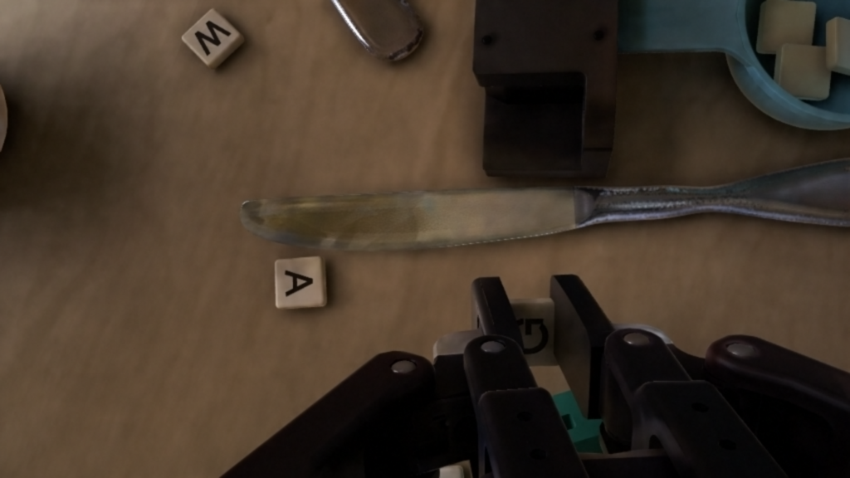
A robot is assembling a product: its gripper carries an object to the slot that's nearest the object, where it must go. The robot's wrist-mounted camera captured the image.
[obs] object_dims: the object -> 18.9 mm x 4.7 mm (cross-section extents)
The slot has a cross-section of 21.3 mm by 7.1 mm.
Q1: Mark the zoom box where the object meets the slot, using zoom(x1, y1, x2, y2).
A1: zoom(400, 218, 660, 478)
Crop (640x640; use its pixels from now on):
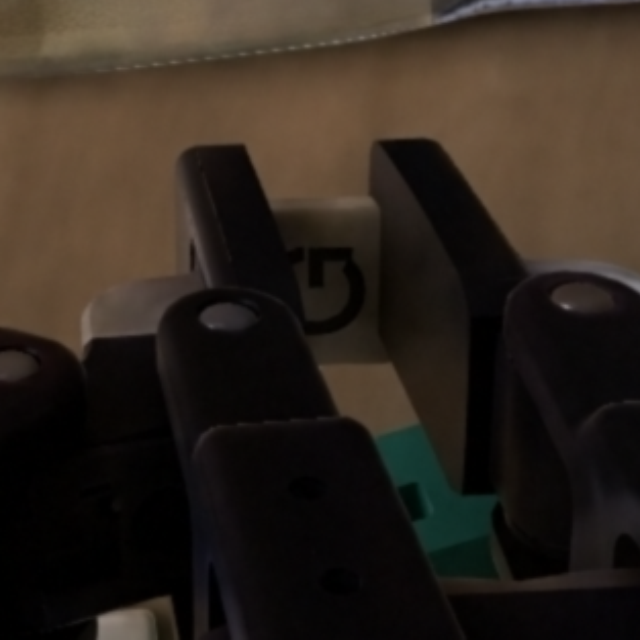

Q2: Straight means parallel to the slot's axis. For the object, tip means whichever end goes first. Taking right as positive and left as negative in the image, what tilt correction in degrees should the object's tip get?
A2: 13°

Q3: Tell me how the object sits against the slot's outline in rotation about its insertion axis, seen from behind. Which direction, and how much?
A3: Clockwise, 8 degrees

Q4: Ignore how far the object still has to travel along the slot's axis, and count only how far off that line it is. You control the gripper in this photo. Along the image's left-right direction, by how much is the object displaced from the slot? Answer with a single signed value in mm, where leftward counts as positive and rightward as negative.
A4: -2.0 mm

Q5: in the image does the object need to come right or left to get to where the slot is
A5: left

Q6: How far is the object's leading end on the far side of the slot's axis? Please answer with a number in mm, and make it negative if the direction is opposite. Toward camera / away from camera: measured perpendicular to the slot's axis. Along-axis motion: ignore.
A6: -0.4

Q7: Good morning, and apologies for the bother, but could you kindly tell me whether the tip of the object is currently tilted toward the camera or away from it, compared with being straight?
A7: Toward

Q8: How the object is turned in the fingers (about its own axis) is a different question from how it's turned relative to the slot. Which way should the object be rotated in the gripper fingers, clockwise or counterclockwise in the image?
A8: Counterclockwise

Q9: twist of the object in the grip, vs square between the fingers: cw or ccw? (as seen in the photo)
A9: cw
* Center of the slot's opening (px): (341, 523)
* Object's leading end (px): (312, 359)
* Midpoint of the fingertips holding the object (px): (306, 221)
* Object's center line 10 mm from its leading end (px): (311, 277)
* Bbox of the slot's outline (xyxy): [250, 480, 437, 567]
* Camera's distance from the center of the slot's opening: 19.2 cm
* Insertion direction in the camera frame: [0.29, 0.91, 0.29]
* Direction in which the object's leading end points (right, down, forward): [0.06, 0.97, 0.24]
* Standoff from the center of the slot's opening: 22.3 mm
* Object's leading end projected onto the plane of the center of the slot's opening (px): (358, 520)
